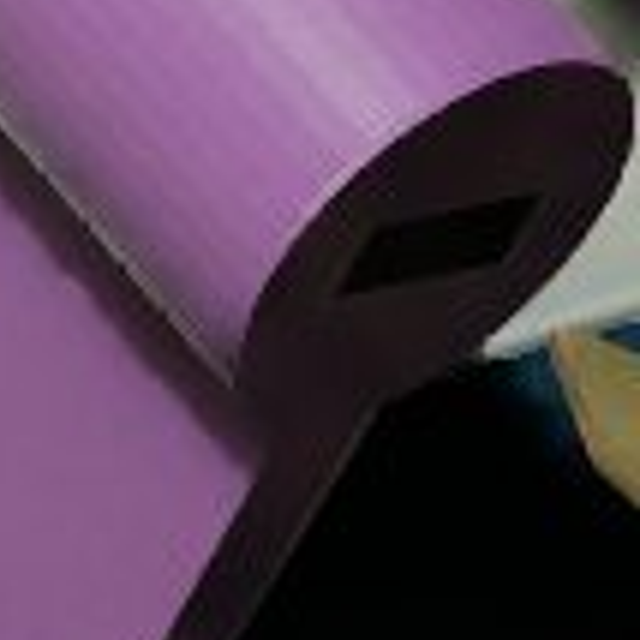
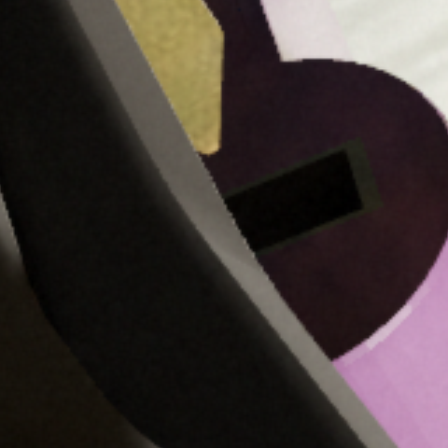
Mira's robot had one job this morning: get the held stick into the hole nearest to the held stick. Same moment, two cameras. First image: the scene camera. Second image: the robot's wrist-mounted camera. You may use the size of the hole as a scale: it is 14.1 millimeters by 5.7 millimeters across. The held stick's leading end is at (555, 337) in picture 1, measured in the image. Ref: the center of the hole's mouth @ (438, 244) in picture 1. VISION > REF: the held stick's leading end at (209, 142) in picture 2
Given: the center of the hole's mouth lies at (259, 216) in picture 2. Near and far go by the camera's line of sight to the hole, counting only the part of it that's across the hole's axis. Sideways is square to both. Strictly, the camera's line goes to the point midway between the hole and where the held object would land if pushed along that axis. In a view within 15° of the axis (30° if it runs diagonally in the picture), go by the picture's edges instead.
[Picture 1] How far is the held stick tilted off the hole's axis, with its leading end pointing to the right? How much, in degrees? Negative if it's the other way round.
-6
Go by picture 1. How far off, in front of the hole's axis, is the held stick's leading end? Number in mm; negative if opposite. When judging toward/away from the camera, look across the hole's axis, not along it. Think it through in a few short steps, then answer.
Picture 1: leading end at (555, 337), hole at (438, 244)
Picture 2: leading end at (209, 142), hole at (259, 216)
Let g be the gap along the axis, d the offset away from picture 1's camera, and s the offset to the right in picture 1
s ≈ 1.5 mm
In picture 1 it looks 8.4 mm out along the axis: 0.9 g + 0.43 d = 8.4
In picture 2 it looks -0.2 mm across the axis (right is positive): -0.64 d - 0.77 s = -0.2
Solving: g = 10.0 mm, d = -1.5 mm
Final answer: +1.5
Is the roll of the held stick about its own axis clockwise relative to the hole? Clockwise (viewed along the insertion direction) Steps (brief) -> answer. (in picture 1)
Across its leading end, its midline runs from (552, 348) to (559, 326)
Matched to the hole, that would run from (550, 349) to (561, 325)
So it's rolled about 11° anticlockwise
Final answer: No
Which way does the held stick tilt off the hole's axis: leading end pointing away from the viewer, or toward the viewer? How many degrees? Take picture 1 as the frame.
Away, 3°
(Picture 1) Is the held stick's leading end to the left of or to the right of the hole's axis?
Right
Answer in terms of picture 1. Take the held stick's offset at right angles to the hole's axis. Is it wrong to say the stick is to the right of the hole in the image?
No
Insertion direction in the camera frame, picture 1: [-0.54, -0.69, 0.48]
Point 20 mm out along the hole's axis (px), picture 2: (137, 23)
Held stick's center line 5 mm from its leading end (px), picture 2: (178, 101)
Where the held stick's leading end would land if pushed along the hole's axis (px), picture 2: (269, 237)
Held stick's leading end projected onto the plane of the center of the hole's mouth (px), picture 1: (450, 219)
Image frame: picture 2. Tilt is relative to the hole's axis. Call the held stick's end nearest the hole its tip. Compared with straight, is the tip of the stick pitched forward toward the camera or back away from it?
The tip is pitched back away from the camera.
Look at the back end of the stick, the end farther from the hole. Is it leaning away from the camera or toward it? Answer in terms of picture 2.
Toward it
